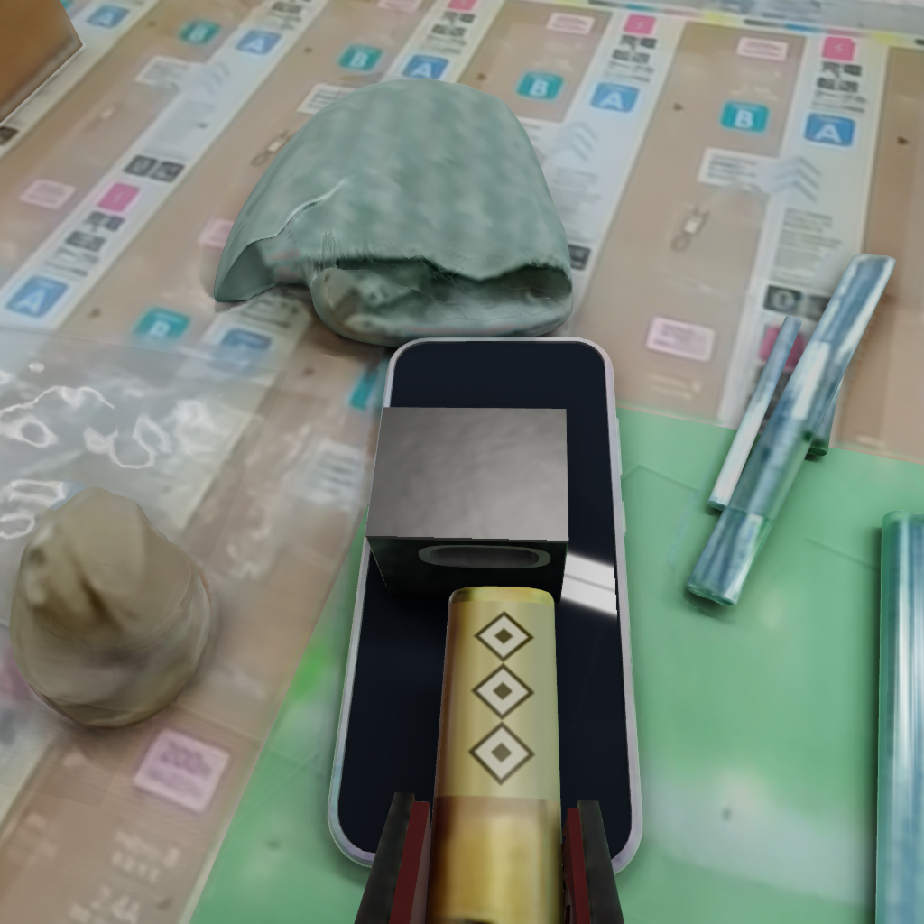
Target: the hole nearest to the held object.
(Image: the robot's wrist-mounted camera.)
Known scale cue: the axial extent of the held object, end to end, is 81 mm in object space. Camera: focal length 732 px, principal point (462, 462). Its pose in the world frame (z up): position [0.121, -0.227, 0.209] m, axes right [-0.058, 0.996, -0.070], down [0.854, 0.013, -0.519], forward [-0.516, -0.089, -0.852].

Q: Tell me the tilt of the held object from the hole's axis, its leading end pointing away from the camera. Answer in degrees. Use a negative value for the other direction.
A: 11

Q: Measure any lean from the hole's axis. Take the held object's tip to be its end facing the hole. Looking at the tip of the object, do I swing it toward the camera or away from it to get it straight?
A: Toward

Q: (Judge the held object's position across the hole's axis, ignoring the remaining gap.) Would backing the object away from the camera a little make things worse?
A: No

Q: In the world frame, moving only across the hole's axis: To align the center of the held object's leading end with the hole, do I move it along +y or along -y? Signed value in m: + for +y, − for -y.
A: -0.0048

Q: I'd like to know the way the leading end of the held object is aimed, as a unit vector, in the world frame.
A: [-0.98, -0.01, -0.19]

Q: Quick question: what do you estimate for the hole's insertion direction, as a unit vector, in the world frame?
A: [-1.00, 0.00, 0.00]
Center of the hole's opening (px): (484, 557)
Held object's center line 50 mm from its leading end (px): (496, 826)
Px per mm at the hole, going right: 4.0
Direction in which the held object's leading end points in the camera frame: [0.06, -0.74, 0.67]
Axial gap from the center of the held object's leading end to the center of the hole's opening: 0.0121 m
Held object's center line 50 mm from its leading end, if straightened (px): (494, 835)
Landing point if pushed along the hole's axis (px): (503, 547)
